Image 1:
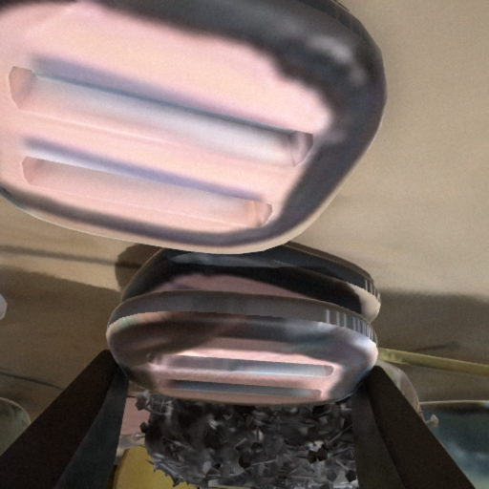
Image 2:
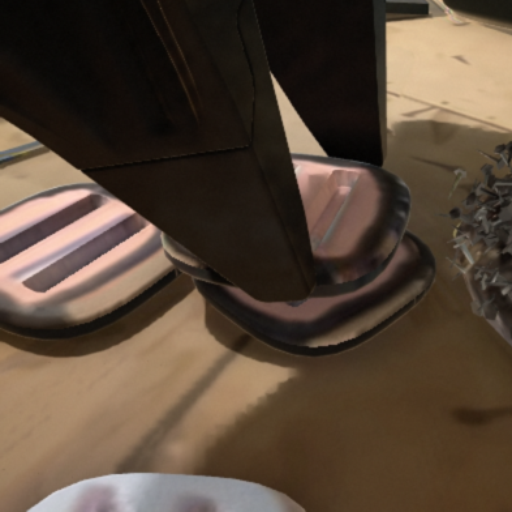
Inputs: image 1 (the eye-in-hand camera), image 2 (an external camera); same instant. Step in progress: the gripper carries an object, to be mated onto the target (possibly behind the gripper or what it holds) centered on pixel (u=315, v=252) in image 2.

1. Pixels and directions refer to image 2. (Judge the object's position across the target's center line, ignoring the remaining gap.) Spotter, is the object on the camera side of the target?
No
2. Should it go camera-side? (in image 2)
Yes.
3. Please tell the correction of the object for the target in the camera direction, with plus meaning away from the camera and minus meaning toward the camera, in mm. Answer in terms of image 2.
-1.6 mm
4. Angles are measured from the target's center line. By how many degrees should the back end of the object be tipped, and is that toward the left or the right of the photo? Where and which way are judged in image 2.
1.7°, toward the right.
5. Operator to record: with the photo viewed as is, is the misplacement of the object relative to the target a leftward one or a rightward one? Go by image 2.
Leftward
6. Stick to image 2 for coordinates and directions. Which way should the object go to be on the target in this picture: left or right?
right
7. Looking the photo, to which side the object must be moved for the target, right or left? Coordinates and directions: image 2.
Right
